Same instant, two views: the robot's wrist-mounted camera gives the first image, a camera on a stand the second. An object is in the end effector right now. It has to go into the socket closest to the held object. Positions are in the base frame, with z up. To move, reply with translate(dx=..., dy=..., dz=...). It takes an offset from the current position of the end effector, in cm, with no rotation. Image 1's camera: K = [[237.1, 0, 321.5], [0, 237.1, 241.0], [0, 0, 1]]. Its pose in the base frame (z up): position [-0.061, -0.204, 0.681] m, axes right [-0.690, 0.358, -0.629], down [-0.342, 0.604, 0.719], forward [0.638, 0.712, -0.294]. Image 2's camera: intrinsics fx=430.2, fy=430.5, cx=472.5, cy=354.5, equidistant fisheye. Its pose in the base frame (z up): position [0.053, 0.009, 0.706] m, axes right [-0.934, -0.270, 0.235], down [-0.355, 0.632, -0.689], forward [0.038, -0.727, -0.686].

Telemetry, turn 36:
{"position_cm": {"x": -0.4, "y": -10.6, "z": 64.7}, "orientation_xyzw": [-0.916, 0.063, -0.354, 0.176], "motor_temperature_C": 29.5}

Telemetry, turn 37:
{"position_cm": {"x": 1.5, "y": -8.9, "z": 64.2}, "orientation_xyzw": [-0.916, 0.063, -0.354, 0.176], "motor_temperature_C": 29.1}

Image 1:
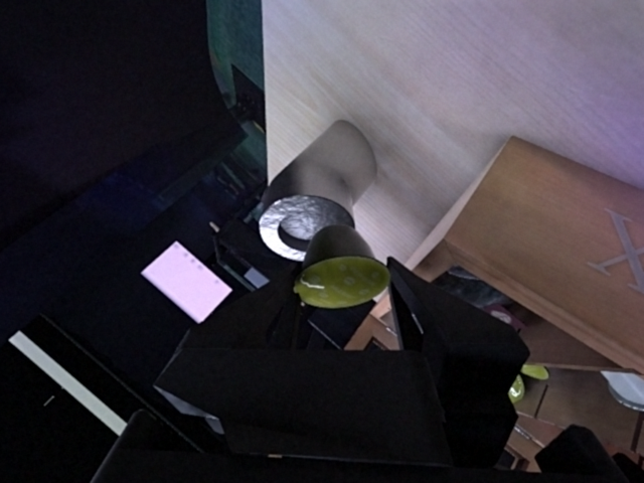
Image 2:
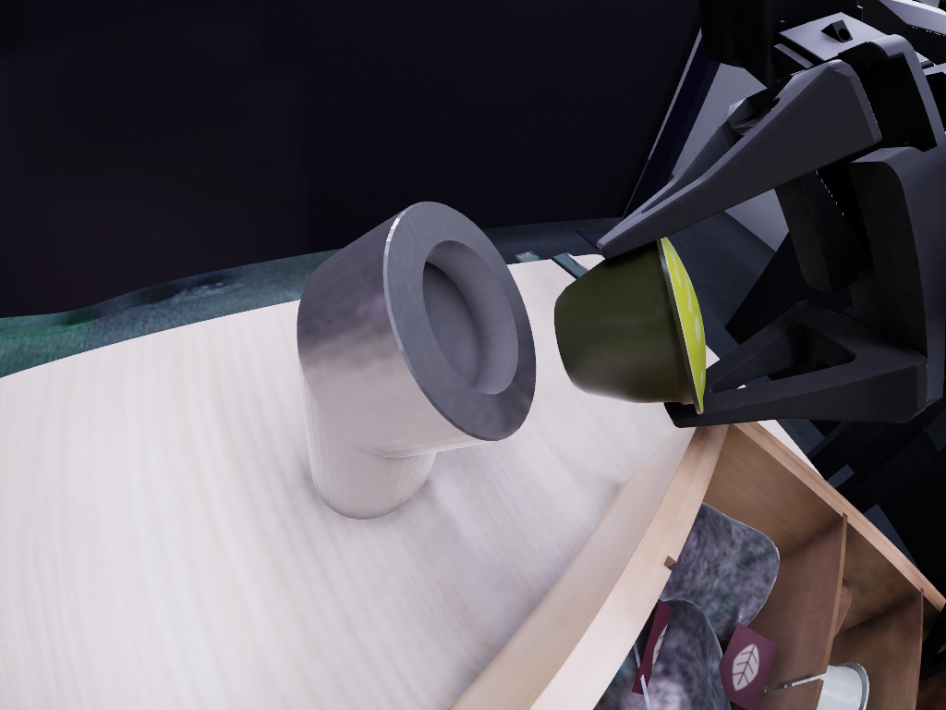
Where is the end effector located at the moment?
{"x": 1.5, "y": -8.9, "z": 64.2}

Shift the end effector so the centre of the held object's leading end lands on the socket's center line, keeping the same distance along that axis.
translate(dx=1.7, dy=0.7, dz=1.5)

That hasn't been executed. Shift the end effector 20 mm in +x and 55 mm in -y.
translate(dx=2.0, dy=-5.5, dz=0.0)

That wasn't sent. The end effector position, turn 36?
{"x": -0.4, "y": -10.6, "z": 64.7}
